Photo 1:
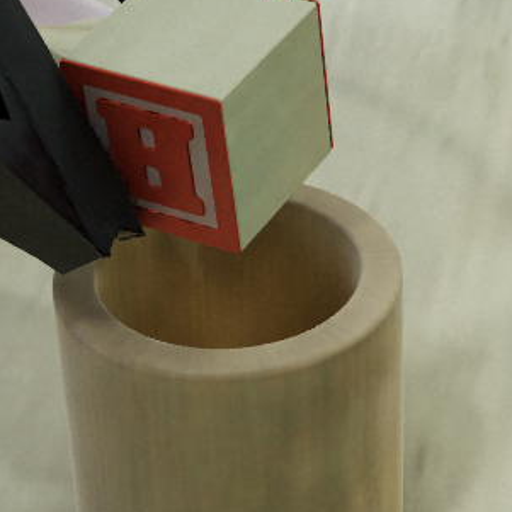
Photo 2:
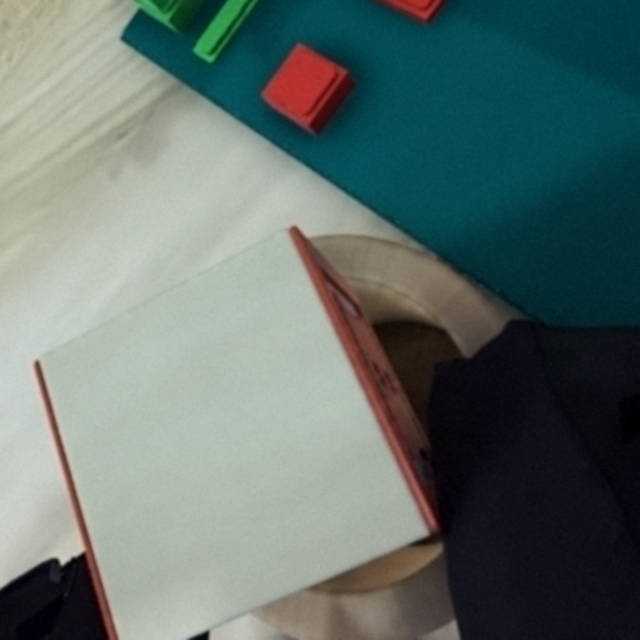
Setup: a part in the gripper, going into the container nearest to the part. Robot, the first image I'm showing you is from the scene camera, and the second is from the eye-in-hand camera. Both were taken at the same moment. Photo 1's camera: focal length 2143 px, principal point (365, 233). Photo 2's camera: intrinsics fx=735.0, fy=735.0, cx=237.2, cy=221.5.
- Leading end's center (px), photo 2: (293, 440)
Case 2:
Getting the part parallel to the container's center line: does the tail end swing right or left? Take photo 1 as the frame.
Right
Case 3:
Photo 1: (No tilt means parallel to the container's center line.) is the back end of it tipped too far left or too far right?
left
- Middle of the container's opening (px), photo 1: (228, 266)
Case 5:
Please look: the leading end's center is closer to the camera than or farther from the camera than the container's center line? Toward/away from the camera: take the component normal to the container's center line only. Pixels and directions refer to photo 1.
Farther
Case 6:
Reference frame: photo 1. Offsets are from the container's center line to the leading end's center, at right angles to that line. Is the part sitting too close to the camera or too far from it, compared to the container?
Too far
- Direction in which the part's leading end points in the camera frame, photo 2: [0.33, 0.29, 0.90]
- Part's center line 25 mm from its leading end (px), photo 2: (224, 435)
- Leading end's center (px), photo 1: (211, 179)
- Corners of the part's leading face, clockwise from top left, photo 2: (153, 385), (351, 286), (460, 507), (230, 607)
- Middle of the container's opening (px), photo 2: (326, 425)
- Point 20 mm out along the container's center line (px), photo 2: (276, 423)
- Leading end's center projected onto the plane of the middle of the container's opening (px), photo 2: (333, 440)
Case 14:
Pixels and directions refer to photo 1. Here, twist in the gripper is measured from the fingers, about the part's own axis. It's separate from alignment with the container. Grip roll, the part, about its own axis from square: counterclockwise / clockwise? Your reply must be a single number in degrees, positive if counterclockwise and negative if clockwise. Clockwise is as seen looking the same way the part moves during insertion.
0
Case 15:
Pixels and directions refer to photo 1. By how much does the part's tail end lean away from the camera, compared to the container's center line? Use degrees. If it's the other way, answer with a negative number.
-4
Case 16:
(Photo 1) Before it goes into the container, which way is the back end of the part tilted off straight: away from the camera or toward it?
The back end is tilted 4° toward the camera.
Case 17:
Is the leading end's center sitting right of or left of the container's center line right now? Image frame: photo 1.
Left
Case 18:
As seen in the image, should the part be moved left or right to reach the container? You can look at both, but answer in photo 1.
Right
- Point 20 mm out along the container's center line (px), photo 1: (222, 165)
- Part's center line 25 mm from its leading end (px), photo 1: (193, 50)
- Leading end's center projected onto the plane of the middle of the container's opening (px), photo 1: (216, 263)
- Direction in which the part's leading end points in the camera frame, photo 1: [0.07, 0.78, 0.62]
